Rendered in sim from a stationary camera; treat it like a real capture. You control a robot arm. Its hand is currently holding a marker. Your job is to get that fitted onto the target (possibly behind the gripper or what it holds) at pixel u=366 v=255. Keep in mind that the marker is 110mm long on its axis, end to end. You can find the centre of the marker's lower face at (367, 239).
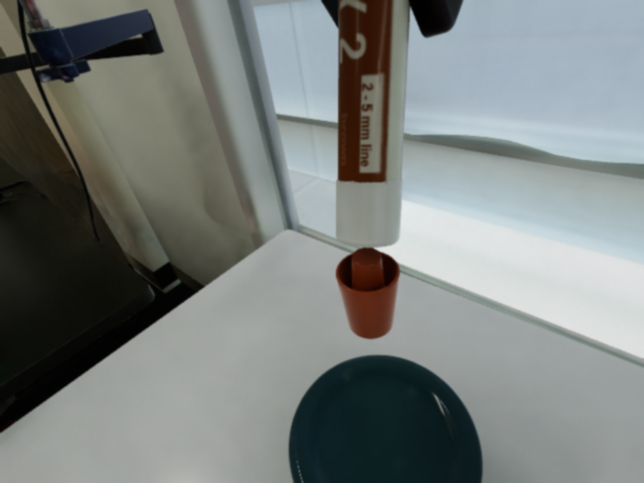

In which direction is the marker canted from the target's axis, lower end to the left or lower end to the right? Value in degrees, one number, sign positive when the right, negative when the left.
-4.9

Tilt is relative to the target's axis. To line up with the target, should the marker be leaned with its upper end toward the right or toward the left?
Its upper end should be leaned toward the left.

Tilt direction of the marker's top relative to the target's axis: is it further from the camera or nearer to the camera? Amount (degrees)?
further, 22.9 degrees

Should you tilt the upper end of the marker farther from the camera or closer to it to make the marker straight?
closer

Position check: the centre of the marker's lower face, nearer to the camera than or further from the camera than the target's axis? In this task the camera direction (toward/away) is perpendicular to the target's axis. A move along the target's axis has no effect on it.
further

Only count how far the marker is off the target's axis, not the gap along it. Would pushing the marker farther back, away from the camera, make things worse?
Yes

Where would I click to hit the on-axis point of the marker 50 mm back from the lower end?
(371, 42)

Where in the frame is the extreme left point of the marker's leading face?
(335, 239)

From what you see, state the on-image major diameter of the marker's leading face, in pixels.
64 px

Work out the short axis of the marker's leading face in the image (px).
16 px

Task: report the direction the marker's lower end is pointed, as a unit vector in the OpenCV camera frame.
[0.01, 0.97, 0.25]

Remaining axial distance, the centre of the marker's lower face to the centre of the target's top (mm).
5 mm

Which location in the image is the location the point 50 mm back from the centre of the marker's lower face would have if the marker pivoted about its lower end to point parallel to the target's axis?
(354, 36)

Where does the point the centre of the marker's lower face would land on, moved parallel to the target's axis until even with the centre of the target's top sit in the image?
(368, 252)
